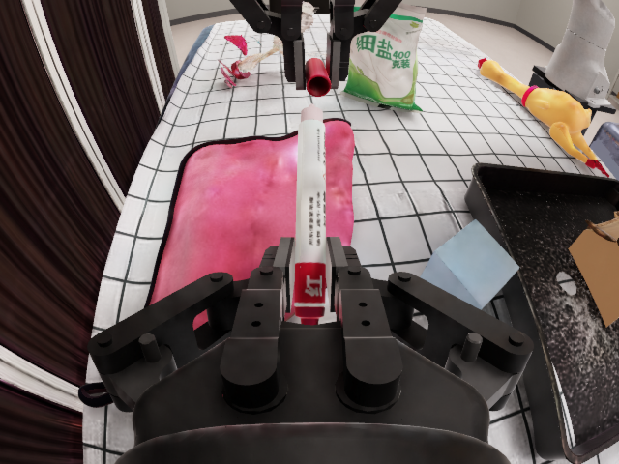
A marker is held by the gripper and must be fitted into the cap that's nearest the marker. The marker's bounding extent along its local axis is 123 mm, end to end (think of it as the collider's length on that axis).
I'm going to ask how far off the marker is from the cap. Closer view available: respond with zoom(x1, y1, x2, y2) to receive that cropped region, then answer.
zoom(230, 60, 380, 210)
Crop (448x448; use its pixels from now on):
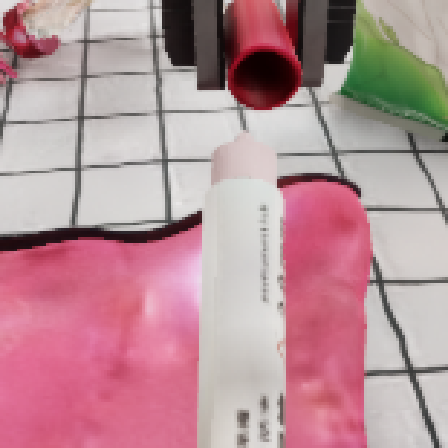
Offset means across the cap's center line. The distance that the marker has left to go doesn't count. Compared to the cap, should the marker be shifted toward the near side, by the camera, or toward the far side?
Toward the far side, 1 mm.
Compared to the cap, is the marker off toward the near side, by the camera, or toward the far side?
Toward the near side, 1 mm.
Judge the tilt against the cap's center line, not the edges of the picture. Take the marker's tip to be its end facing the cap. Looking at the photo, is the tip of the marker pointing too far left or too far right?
It's pointing too far right.
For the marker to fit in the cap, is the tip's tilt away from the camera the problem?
No
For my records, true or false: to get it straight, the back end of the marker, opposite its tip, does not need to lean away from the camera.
True
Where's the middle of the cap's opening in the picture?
(264, 79)
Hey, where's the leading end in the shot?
(244, 132)
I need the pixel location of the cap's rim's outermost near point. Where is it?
(259, 51)
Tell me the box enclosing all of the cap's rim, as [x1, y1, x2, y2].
[232, 51, 296, 106]
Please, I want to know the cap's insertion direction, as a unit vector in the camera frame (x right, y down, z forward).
[-0.06, -0.79, 0.61]
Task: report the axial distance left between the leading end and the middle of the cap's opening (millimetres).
25 mm
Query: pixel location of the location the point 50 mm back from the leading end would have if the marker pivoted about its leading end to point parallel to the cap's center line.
(266, 289)
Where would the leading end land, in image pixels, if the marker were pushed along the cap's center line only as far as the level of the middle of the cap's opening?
(236, 78)
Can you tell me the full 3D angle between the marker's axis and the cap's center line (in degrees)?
25°
